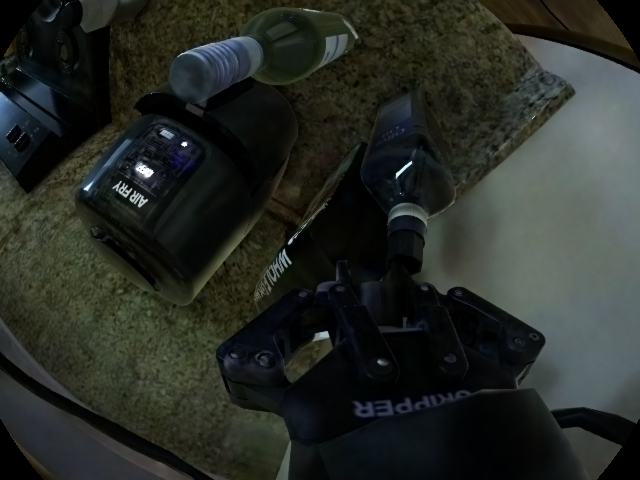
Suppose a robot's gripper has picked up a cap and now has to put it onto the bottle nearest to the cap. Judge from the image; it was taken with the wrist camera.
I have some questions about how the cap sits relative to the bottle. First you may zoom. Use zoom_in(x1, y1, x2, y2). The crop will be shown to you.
zoom_in(300, 200, 450, 350)
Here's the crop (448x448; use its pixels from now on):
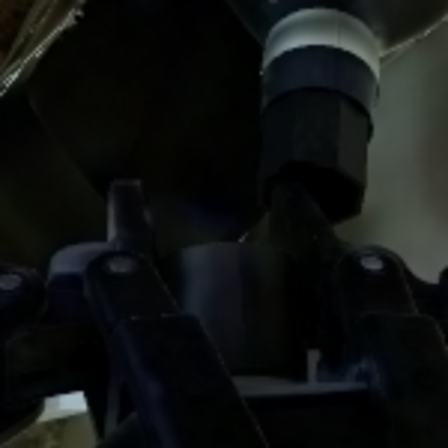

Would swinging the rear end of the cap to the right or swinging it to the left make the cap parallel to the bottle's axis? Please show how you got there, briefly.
Leading end at (220, 276)
10 mm back along its center line: (223, 321)
If it were straight, that would be at (212, 318)
The difference has a component of 11.0 px to the right
At about 4.99 px/mm, that's 11.0 / 4.99 = 2.2 mm
Its rear end leans asin(2.2 / 10) = 13° that way, so its leading end points to the left
Answer: left

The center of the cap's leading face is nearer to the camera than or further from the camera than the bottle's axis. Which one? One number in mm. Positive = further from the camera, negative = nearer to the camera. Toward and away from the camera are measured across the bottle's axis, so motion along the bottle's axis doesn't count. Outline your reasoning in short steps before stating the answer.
Leading end at (220, 276), bottle at (310, 196)
Gap along the axis ≈ 27.2 mm
Pushed straight on, it lands at (239, 173)
Its miss has a component of 14.1 px nearer to the camera
Scale that way ≈ 2.69 px/mm
Offset = 14.1 / 2.69 = 5.2 mm
Answer: -5.2

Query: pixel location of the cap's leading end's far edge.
(218, 305)

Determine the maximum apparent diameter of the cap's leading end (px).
156

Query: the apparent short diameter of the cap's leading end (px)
63

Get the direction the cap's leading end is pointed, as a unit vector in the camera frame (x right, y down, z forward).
[0.04, -0.81, 0.59]
